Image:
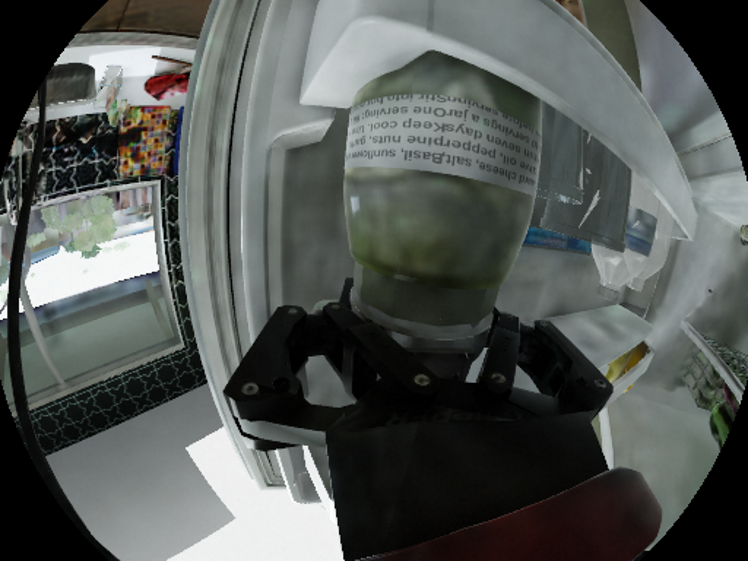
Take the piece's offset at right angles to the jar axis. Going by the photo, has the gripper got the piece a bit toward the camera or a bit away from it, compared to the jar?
A bit away from the camera, 6.3 mm.

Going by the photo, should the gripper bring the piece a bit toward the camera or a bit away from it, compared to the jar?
A bit toward the camera, 6.3 mm.
